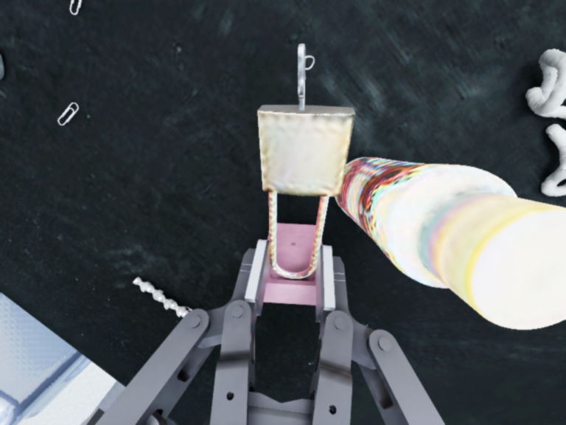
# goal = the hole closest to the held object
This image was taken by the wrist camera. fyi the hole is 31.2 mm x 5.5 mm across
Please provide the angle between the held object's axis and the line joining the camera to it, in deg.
36.5
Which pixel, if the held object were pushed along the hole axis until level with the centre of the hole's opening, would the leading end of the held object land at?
[292, 282]
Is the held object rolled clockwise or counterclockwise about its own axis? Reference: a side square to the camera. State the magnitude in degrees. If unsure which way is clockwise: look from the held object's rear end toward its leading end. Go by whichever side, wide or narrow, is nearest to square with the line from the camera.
3.7° clockwise
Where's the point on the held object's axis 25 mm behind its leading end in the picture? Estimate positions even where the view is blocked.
[293, 251]
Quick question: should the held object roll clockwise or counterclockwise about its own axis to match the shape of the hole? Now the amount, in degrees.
4.1° counterclockwise
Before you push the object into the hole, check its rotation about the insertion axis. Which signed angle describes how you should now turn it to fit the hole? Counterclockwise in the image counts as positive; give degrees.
+4.1°
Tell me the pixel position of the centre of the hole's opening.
[292, 277]
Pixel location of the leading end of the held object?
[292, 277]
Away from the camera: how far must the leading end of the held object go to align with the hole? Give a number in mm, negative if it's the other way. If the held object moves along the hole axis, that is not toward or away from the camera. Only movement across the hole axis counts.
4.9
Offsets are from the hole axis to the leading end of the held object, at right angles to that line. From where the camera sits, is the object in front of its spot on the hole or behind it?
in front
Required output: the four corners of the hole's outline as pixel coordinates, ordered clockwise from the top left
[270, 273], [314, 275], [315, 281], [270, 278]
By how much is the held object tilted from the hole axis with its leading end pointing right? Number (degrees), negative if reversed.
1.1
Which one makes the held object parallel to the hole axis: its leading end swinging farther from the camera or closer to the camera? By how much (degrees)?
6.6° closer
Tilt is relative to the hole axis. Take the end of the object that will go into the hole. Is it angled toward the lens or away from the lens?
Away from the lens
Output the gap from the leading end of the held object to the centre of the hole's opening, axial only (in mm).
5.0
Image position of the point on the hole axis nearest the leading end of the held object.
[292, 272]
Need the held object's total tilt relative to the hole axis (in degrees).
6.7
